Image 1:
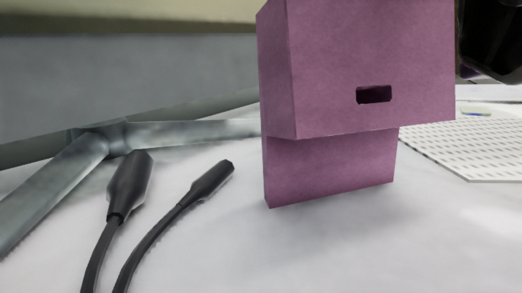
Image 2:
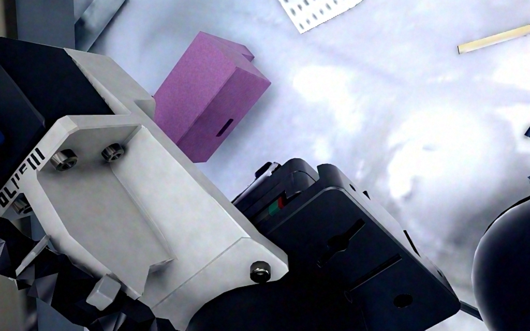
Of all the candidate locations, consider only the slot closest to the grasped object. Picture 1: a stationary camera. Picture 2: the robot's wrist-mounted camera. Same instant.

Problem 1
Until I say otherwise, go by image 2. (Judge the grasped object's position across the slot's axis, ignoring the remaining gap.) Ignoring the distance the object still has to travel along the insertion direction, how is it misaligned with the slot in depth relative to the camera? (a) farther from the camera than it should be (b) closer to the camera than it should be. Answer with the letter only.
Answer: b
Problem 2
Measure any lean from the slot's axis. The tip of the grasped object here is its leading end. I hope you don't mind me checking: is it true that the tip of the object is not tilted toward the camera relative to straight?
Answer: Yes
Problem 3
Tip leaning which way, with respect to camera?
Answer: Away from the camera.
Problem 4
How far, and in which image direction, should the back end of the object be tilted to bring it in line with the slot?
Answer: 9° to the right
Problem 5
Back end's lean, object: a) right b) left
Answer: b
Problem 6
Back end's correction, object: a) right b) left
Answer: a
